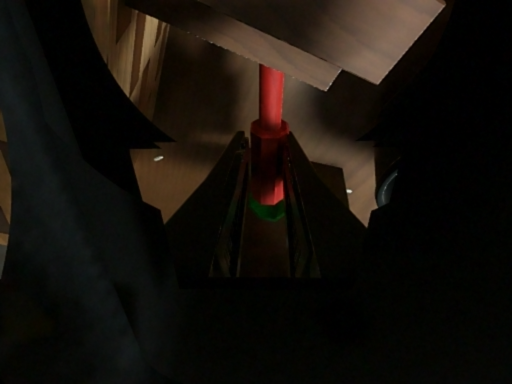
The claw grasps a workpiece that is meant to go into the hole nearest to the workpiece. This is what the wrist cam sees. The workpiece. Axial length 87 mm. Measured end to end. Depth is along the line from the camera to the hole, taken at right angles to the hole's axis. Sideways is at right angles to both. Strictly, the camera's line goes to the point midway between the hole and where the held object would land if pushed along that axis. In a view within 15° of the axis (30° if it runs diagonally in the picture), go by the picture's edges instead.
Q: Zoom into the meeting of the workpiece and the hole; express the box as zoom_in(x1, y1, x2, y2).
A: zoom_in(200, 70, 350, 220)
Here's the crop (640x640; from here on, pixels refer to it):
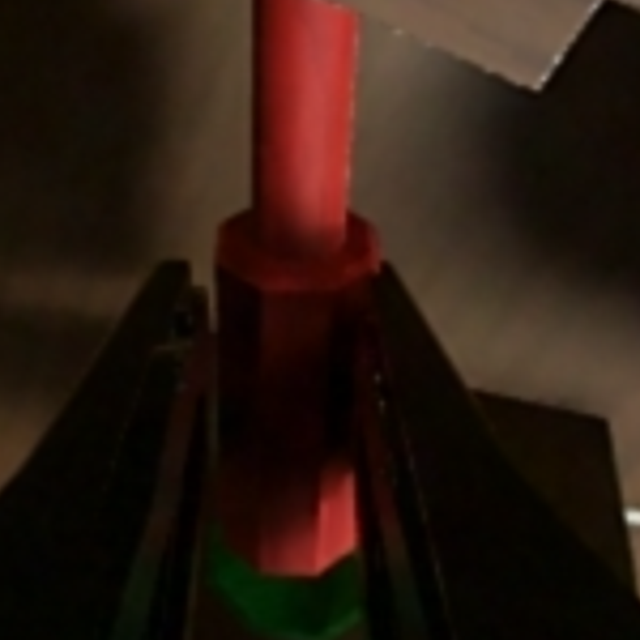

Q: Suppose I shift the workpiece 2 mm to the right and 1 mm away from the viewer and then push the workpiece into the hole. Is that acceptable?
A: No. Swing the workpiece's rear end 16.8° to the right, pivoting on its leading end. Then make that move, and push it straight in.

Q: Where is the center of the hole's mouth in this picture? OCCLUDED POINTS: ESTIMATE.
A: (289, 570)

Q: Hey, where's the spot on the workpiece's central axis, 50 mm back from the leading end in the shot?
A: (302, 80)

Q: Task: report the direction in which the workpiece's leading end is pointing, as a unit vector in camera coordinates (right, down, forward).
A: [0.00, 0.71, 0.71]

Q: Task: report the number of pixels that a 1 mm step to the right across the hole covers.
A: 9.0

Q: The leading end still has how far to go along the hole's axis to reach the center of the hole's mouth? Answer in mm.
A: 7 mm

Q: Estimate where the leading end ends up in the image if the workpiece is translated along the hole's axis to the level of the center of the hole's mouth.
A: (268, 567)
